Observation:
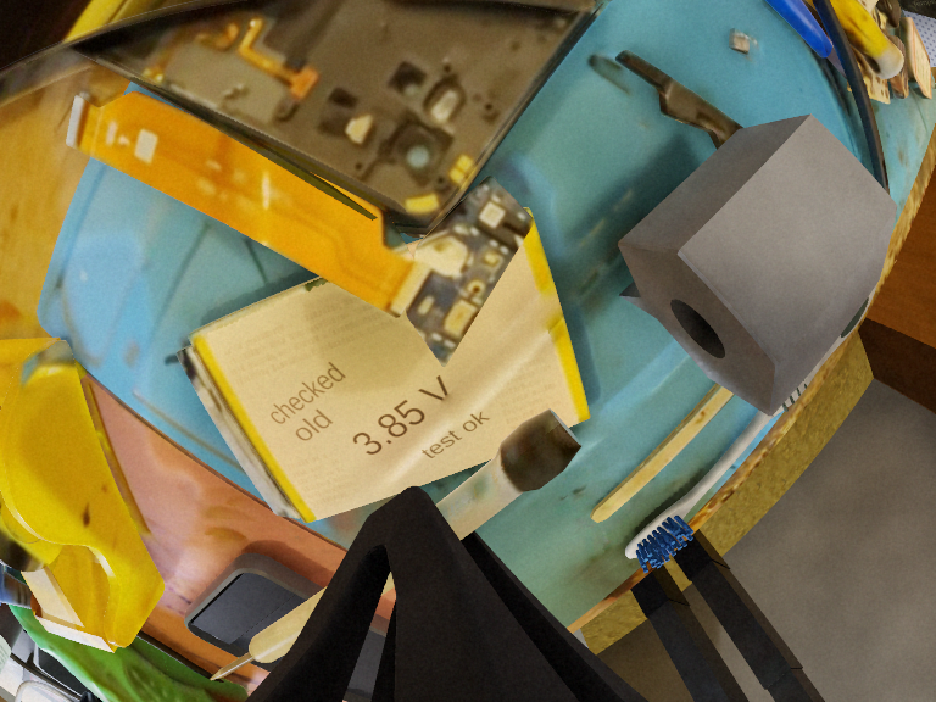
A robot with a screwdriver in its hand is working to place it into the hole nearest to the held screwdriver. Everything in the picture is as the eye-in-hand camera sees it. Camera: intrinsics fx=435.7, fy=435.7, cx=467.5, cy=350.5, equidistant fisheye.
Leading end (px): (565, 427)
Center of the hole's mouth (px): (697, 329)
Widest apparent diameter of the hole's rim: 77 px
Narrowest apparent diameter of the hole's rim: 22 px
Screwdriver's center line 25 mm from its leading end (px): (462, 511)
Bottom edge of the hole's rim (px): (723, 358)
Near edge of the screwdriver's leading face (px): (563, 427)
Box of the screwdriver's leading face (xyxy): [548, 406, 583, 447]
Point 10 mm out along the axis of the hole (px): (661, 364)
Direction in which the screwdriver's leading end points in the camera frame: [0.73, -0.67, -0.12]
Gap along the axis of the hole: 31.4 mm
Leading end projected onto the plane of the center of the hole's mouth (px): (692, 309)
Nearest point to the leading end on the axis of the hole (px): (579, 438)
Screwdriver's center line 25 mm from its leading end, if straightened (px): (462, 511)
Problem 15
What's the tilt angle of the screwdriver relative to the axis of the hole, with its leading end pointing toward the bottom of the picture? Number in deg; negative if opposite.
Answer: 0
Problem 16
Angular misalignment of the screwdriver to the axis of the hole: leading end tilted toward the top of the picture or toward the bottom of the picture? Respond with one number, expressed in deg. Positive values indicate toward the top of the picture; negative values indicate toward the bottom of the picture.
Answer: 0
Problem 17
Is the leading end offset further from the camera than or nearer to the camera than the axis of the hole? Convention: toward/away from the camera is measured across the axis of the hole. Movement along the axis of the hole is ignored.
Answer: Nearer
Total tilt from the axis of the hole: 1°
